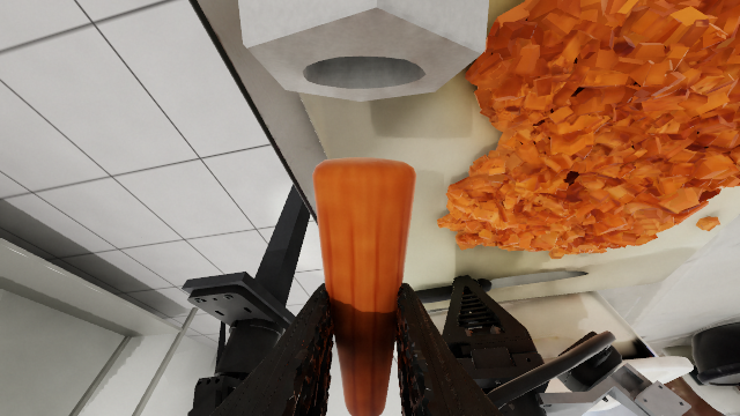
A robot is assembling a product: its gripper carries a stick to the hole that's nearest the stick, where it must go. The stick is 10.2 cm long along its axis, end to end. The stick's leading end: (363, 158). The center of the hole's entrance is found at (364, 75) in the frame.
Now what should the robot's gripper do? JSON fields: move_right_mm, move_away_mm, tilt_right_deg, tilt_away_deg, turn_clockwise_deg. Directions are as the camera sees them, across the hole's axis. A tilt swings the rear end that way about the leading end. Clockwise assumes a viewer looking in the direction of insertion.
{"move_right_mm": 0.7, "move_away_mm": 0.4, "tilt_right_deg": 0, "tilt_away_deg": -8, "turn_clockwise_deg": 0}

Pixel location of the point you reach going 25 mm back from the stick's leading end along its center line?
(364, 243)

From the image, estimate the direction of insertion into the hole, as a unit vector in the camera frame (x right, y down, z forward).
[-0.01, -0.98, -0.20]

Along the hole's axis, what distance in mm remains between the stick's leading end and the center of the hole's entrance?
20 mm

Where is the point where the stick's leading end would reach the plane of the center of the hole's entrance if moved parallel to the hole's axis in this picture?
(361, 75)
